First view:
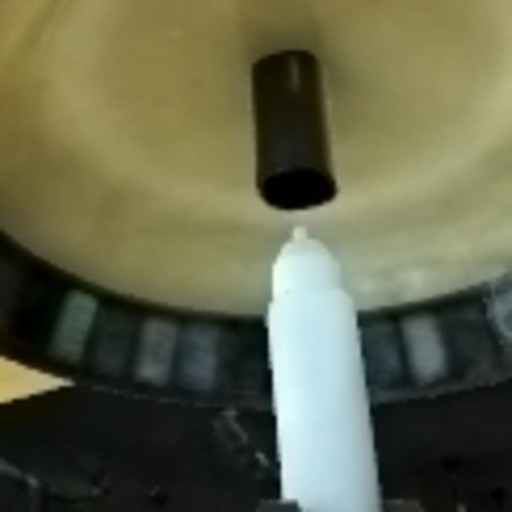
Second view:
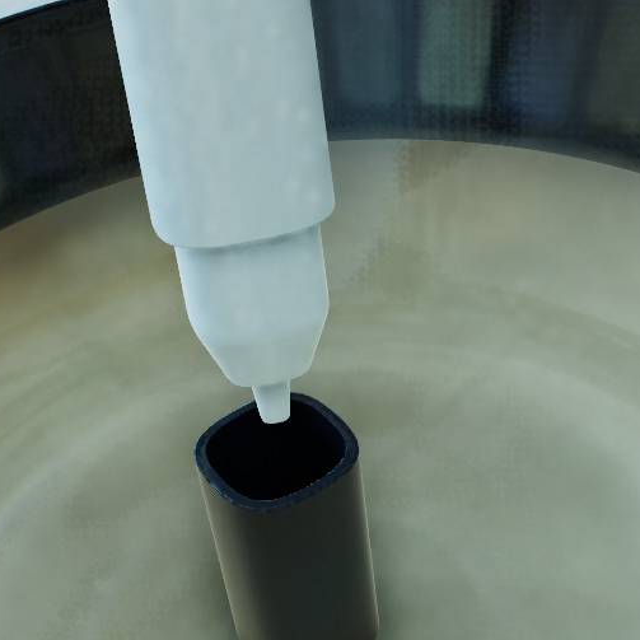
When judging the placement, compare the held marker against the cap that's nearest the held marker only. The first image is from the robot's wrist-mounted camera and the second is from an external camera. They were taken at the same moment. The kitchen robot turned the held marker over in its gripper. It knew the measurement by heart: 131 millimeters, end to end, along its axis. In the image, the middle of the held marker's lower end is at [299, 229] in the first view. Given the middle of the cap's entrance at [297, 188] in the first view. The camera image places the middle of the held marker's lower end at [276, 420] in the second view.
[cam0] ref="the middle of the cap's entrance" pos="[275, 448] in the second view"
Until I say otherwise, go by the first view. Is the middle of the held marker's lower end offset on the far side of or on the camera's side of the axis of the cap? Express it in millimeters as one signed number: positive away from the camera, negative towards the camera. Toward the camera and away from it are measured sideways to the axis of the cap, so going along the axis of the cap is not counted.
4.2
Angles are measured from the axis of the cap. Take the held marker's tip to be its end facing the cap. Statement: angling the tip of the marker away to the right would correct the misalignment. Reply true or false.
true
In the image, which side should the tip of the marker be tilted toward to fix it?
Right
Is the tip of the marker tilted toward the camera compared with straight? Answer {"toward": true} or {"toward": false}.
{"toward": false}
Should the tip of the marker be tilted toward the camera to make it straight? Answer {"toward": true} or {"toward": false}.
{"toward": true}
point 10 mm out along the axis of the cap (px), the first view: [300, 225]
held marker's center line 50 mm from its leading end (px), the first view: [322, 415]
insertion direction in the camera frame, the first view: [0.00, -0.95, 0.30]
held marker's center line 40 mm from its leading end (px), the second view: [218, 58]
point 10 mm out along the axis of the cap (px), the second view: [265, 385]
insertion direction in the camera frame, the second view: [0.09, 0.69, 0.72]
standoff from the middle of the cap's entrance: 8.4 mm
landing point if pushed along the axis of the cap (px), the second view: [284, 472]
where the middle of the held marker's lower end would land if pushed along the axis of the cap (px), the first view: [297, 199]
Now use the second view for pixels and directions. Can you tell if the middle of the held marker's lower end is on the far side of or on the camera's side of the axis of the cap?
camera's side
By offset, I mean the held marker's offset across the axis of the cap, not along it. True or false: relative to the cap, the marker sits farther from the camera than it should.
False
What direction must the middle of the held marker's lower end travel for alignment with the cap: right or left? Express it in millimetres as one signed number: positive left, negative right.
0.6
